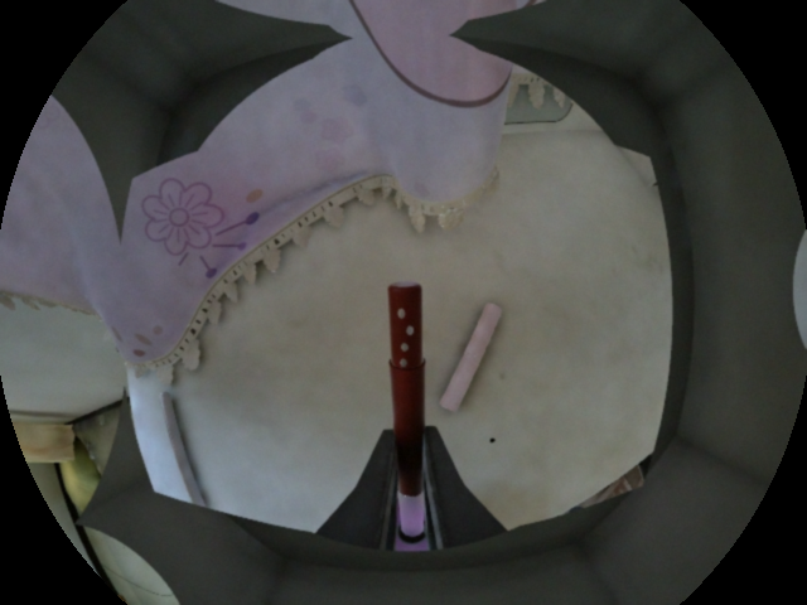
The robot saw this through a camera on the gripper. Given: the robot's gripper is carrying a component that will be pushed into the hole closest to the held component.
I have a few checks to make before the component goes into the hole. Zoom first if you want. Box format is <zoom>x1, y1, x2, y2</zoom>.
<zoom>340, 440, 470, 570</zoom>
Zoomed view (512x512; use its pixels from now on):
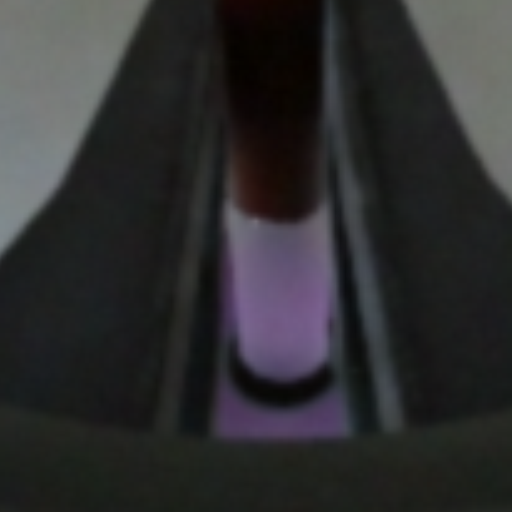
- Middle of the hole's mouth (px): [283, 360]
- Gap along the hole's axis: 0.2 mm
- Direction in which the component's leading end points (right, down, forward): [0.03, 0.96, 0.29]
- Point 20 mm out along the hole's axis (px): [279, 294]

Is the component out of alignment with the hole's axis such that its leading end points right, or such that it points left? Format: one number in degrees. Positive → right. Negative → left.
-1
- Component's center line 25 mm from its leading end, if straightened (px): [279, 261]

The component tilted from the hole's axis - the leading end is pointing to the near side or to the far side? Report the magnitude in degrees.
1° to the near side

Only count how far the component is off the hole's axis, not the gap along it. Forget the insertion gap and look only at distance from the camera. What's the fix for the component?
Move it toward the camera.

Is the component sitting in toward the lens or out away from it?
out
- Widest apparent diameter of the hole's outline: 113 px
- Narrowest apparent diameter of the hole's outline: 90 px
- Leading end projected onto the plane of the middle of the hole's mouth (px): [284, 348]
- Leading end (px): [284, 347]
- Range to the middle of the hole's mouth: 16.4 cm
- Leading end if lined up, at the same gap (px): [283, 360]
